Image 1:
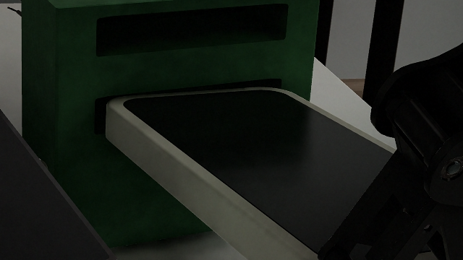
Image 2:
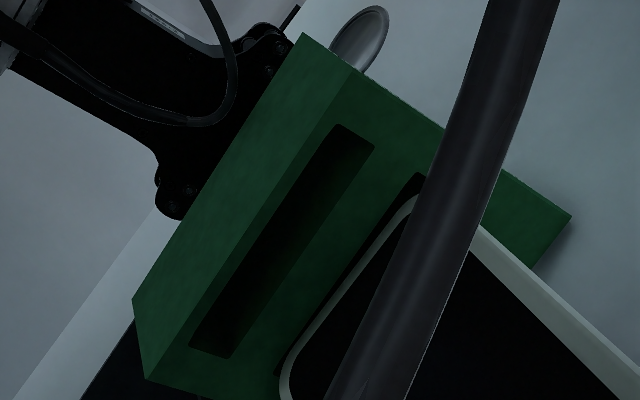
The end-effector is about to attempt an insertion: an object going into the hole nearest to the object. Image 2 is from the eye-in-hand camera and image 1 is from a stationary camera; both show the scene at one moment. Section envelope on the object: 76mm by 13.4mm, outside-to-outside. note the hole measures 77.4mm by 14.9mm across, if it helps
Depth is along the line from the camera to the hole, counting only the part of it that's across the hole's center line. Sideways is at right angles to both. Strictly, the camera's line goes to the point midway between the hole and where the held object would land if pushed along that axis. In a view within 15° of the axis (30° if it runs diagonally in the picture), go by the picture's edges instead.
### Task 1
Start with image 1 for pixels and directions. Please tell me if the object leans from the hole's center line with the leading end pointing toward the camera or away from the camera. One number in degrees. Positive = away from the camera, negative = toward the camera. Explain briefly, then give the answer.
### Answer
If it were straight, the object would be seen about 33° from end-on
It's seen about 30° from end-on
Its tail end leans 33 - 30 = 3° toward the camera, so its leading end points away from the camera
Answer: 3
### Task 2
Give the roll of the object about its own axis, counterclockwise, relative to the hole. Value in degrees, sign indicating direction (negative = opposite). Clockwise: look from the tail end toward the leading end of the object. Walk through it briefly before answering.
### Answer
Across its leading end, its midline runs from [190, 123] to [192, 90]
Matched to the hole, that would run from [190, 123] to [191, 90]
So it's rolled about 2° clockwise
Answer: -2
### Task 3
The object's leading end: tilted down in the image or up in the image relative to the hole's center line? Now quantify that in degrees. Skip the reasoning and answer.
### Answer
Down, 4°
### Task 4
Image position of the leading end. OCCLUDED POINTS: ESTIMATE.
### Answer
[191, 107]
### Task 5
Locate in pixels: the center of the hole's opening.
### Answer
[191, 105]
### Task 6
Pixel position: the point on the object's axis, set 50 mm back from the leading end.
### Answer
[251, 147]
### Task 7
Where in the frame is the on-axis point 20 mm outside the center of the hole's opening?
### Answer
[213, 124]
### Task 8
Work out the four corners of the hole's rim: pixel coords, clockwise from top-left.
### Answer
[95, 97], [282, 77], [279, 112], [94, 135]
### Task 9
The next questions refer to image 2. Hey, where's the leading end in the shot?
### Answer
[359, 287]
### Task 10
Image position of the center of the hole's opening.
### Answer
[358, 284]
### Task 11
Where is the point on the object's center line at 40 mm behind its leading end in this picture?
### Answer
[409, 368]
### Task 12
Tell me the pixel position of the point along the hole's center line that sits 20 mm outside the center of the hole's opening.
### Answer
[385, 322]
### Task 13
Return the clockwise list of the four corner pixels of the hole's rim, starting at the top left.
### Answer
[415, 170], [449, 191], [307, 386], [270, 374]
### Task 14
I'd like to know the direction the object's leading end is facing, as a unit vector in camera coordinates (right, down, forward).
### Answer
[-0.27, -0.39, 0.88]
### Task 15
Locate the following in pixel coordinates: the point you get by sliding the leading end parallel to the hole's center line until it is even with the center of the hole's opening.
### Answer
[358, 285]
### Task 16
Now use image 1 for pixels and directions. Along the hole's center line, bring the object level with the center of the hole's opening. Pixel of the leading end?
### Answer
[190, 106]
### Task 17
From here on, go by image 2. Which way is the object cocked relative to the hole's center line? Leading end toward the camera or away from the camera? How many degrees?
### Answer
Away, 5°
